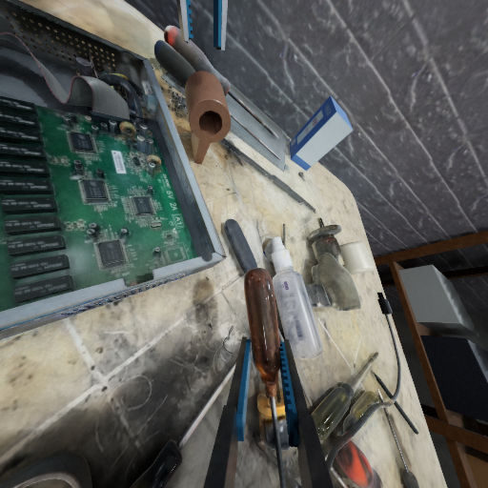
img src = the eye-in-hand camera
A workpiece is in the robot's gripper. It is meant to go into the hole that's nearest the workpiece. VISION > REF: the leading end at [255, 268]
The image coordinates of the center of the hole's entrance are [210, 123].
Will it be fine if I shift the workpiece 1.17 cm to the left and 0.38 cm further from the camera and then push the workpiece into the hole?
No. Tilt the workpiece's rear end 6.5° to the right and 3.3° nearer to the camera, pivoting on its leading end. Then make that move, and guide it straight in.
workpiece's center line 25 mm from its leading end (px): [259, 298]
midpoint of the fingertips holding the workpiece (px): [265, 348]
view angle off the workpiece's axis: 86.2°
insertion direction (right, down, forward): [-0.22, -0.93, 0.28]
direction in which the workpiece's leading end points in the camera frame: [-0.11, -0.97, 0.23]
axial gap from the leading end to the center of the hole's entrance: 18.35 cm
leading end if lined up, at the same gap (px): [242, 271]
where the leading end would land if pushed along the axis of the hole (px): [219, 118]
